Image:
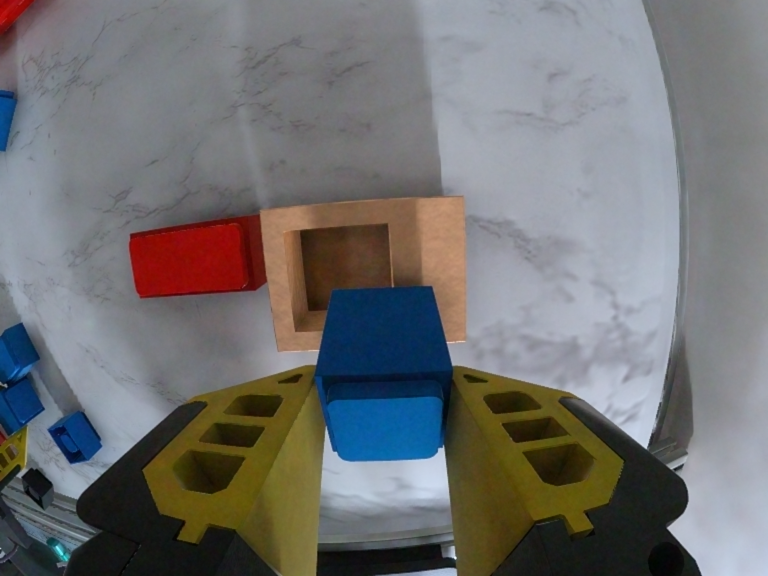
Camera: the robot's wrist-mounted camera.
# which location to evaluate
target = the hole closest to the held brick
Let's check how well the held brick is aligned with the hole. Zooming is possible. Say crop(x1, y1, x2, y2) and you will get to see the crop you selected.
crop(240, 110, 590, 460)
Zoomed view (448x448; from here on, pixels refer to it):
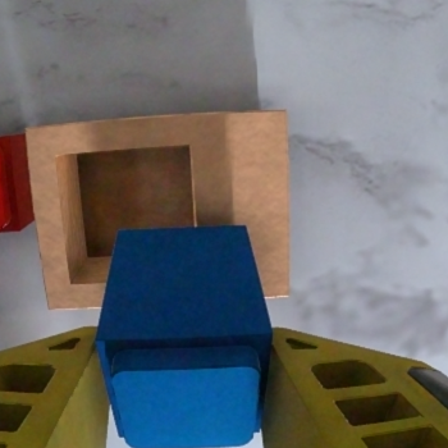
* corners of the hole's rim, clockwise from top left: (54, 155), (191, 144), (199, 277), (70, 284)
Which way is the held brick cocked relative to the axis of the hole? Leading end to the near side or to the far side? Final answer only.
near side
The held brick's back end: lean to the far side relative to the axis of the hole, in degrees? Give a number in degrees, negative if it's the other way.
16
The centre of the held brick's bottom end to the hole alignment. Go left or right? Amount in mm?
left, 17.5 mm
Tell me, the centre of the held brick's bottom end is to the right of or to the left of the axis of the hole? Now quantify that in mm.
right, 17.5 mm
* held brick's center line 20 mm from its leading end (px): (185, 331)
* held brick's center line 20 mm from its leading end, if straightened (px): (185, 310)
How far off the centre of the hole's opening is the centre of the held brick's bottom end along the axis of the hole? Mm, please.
Can't tell exactly from nearly end-on: about 3 to 16 mm. A side view would help.
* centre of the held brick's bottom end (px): (184, 279)
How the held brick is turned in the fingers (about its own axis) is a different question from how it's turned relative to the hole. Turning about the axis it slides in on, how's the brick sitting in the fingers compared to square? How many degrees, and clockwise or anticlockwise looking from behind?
2 degrees anticlockwise
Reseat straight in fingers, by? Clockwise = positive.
+2°
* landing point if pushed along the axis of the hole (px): (183, 270)
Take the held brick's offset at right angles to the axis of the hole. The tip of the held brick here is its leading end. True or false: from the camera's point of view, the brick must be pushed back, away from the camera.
False
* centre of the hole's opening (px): (127, 217)
